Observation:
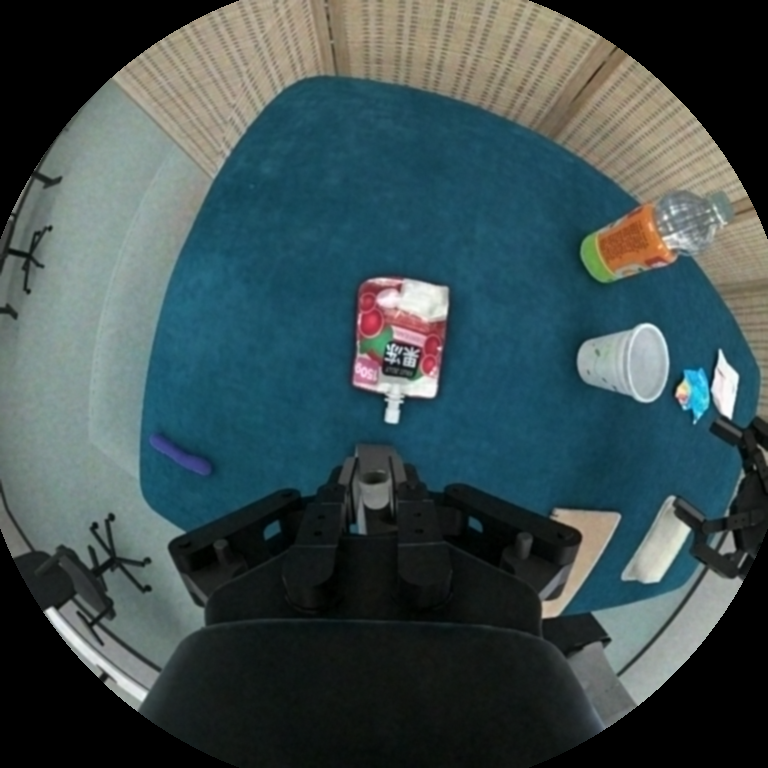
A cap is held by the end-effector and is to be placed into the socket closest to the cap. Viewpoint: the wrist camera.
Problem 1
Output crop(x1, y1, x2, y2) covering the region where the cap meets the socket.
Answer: crop(320, 450, 450, 580)
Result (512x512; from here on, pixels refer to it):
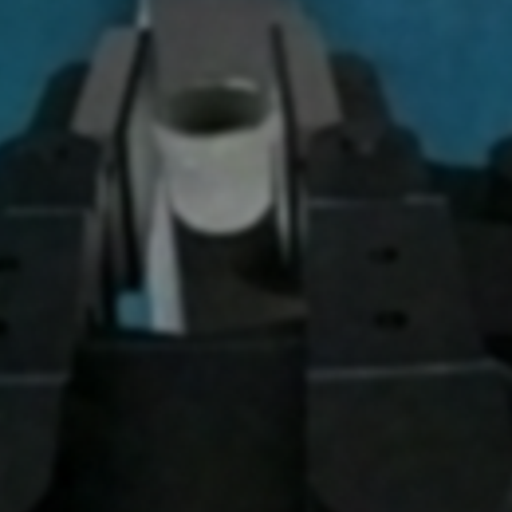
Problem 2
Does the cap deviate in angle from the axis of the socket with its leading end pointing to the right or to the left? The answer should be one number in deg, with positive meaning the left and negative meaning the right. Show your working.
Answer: Leading end at (222, 208)
10 mm back along its center line: (217, 150)
If it were straight, that would be at (228, 147)
The difference has a component of 10.2 px to the left
At about 7.19 px/mm, that's 10.2 / 7.19 = 1.4 mm
Its rear end leans asin(1.4 / 10) = 8° that way, so its leading end points to the right
Answer: -8
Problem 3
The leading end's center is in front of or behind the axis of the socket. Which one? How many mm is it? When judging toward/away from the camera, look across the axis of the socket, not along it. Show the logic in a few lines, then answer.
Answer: Leading end at (222, 208), socket at (297, 258)
Gap along the axis ≈ 4.7 mm
Pushed straight in, it lands at (219, 236)
Its miss has a component of 14.4 px away from the viewer
Scale that way ≈ 3.47 px/mm
Offset = 14.4 / 3.47 = 4.1 mm
Answer: Behind, 4.1 mm
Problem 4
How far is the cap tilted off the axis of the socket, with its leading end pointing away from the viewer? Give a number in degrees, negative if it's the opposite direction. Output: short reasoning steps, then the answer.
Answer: Leading end at (222, 208)
10 mm back along its center line: (217, 150)
If it were straight, that would be at (228, 147)
The difference has a component of 3.0 px toward the viewer
At about 3.08 px/mm, that's 3.0 / 3.08 = 1.0 mm
Its rear end leans asin(1.0 / 10) = 6° that way, so its leading end points away from the viewer
Answer: 6
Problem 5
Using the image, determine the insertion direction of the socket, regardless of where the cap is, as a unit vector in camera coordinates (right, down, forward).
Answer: [-0.09, 0.99, 0.08]
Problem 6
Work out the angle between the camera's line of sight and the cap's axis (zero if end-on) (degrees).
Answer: 56°
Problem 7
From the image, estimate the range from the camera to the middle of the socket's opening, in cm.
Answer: 16.2 cm
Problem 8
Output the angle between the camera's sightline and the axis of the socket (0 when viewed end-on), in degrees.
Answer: 59°
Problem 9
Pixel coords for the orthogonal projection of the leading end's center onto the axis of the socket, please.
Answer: (301, 231)
